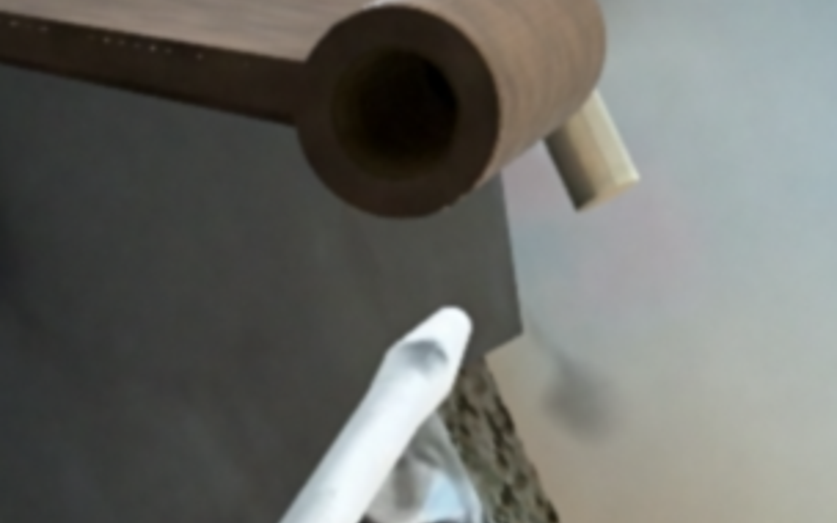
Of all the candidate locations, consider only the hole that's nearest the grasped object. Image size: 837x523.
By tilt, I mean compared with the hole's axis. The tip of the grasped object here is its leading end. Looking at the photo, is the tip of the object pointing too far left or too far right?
It's pointing too far left.

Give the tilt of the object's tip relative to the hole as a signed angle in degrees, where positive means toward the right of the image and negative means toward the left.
-3°

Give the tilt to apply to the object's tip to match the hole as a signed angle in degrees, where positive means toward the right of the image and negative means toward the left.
+3°

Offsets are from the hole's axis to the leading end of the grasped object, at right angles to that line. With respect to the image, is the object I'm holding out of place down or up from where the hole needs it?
down

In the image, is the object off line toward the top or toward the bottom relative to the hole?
Toward the bottom

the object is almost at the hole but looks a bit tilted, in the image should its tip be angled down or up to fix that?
its tip should be angled down.

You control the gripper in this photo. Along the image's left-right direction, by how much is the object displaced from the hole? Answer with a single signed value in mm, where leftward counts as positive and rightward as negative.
-11.5 mm
